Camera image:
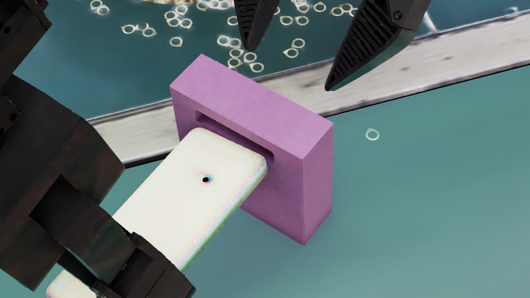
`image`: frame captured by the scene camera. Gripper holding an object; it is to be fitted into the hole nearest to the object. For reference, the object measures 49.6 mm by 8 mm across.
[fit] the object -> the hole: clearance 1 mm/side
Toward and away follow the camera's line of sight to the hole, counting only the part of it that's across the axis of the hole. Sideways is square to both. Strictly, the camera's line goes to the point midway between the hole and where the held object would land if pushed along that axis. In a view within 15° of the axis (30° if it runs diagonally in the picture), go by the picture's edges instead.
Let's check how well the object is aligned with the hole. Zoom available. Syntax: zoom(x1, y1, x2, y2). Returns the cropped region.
zoom(120, 90, 310, 280)
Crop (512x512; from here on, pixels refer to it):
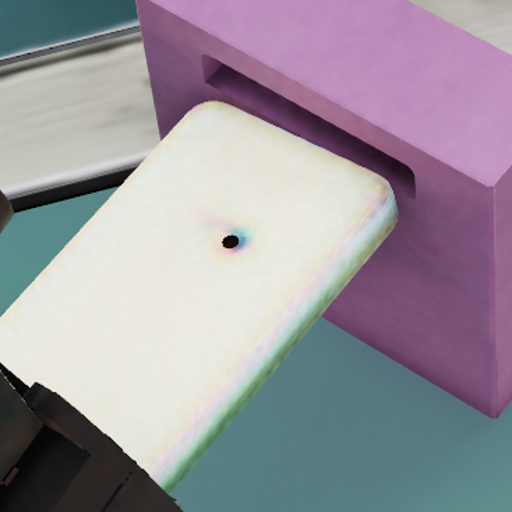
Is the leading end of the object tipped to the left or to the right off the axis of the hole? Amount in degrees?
left, 1°
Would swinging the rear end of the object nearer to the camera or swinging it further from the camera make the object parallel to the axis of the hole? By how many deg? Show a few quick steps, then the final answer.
Leading end at x=305, y=147
50 mm back along its center line: x=146, y=329
If it were straight, that would be at x=144, y=324
The difference has a component of 2.3 px further from the camera
At about 1.99 px/mm, that's 2.3 / 1.99 = 1.2 mm
Its rear end leans asin(1.2 / 50) = 1° that way, so its leading end points nearer to the camera
Answer: nearer, 1°
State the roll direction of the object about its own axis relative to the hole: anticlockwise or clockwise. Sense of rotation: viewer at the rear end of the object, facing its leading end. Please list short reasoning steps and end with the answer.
Across its leading end, its midline runs from x=216, y=105 to x=398, y=191
Matched to the hole, that would run from x=214, y=96 to x=400, y=199
So it's rolled about 7° anticlockwise
Answer: anticlockwise
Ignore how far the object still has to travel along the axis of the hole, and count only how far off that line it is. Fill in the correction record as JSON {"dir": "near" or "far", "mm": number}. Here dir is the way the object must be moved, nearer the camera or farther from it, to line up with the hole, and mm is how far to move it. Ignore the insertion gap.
{"dir": "near", "mm": 6.6}
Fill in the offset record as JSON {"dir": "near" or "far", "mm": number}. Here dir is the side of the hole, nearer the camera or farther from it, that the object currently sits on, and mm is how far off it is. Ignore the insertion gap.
{"dir": "far", "mm": 6.6}
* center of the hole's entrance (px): x=306, y=124
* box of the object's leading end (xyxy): [212, 92, 401, 204]
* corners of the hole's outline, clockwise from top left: x=200, y=50, x=414, y=169, x=416, y=200, x=205, y=82
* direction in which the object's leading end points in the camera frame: [0.58, -0.68, 0.45]
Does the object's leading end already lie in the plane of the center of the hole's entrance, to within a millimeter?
yes
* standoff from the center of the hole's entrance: 0.5 mm
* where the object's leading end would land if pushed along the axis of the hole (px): x=307, y=146
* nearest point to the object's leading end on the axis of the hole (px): x=305, y=126
